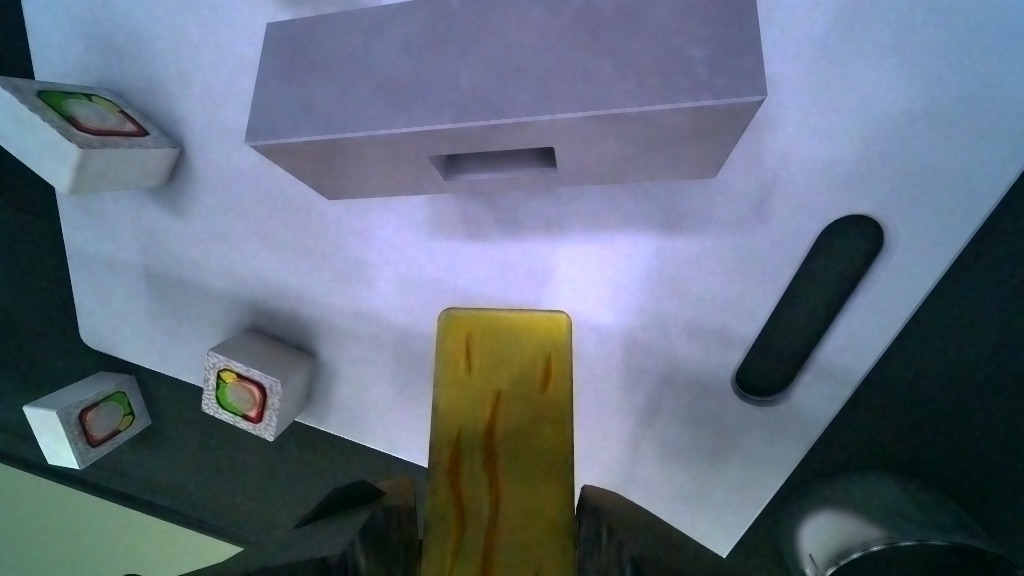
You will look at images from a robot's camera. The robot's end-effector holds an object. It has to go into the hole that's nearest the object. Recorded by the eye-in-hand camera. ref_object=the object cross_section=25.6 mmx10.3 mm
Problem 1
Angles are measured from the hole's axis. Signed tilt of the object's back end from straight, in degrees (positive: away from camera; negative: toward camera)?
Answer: -2°
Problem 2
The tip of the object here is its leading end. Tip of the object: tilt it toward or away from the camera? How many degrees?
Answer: Toward, 2°
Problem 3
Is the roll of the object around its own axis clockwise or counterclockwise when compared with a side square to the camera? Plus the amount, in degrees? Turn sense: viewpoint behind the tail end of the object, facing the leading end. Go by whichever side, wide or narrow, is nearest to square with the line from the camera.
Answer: 2° clockwise
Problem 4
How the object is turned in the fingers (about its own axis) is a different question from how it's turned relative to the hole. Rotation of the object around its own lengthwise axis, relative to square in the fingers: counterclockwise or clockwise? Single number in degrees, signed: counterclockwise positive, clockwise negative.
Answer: -5
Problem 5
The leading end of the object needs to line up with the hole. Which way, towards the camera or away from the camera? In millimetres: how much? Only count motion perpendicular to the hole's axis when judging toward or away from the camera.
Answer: 2 mm towards
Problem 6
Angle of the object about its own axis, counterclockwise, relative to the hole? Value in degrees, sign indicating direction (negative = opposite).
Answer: -14
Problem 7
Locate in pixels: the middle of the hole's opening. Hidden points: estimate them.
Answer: (494, 165)
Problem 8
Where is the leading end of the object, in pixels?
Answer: (504, 312)
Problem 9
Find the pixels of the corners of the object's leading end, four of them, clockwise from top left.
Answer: (439, 305), (571, 309), (561, 319), (445, 315)
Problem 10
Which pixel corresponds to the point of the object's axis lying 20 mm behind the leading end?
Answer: (502, 416)
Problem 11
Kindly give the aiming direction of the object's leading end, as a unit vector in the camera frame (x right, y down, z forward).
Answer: [0.02, -0.97, 0.25]
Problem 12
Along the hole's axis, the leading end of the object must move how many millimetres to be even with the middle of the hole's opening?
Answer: 32 mm
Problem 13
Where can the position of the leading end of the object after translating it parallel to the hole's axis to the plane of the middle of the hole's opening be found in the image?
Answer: (509, 170)
